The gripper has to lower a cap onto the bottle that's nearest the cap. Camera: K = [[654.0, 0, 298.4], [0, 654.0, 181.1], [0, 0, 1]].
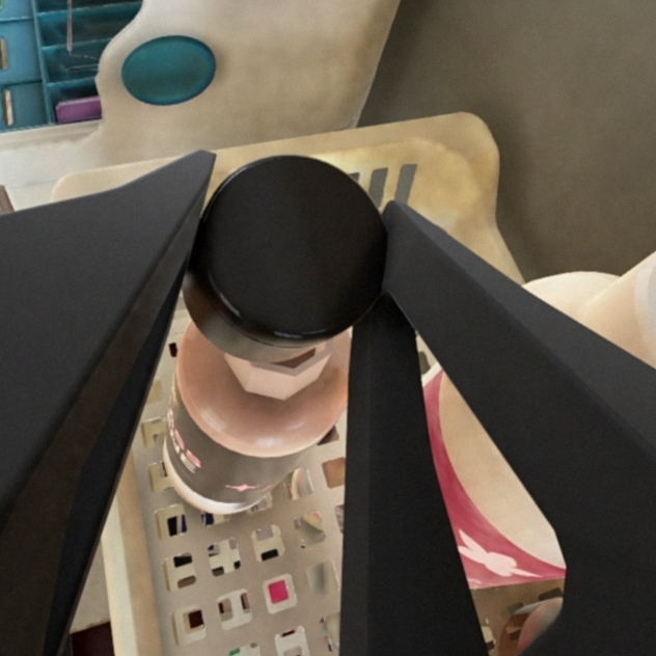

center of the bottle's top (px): (284, 321)
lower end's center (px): (265, 277)
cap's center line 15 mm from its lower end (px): (284, 250)
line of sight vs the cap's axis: 18°
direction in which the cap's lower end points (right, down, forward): [-0.23, 0.38, 0.90]
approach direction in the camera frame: [-0.15, 0.55, 0.82]
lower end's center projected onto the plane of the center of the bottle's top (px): (250, 337)
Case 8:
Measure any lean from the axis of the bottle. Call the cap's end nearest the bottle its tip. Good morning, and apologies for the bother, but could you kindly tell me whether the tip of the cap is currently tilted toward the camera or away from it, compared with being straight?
Away
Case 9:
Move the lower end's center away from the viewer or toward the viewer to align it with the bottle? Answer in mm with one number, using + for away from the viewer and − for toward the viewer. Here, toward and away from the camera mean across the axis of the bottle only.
5
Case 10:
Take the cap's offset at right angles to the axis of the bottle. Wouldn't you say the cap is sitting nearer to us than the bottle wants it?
Yes
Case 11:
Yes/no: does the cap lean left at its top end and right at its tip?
no
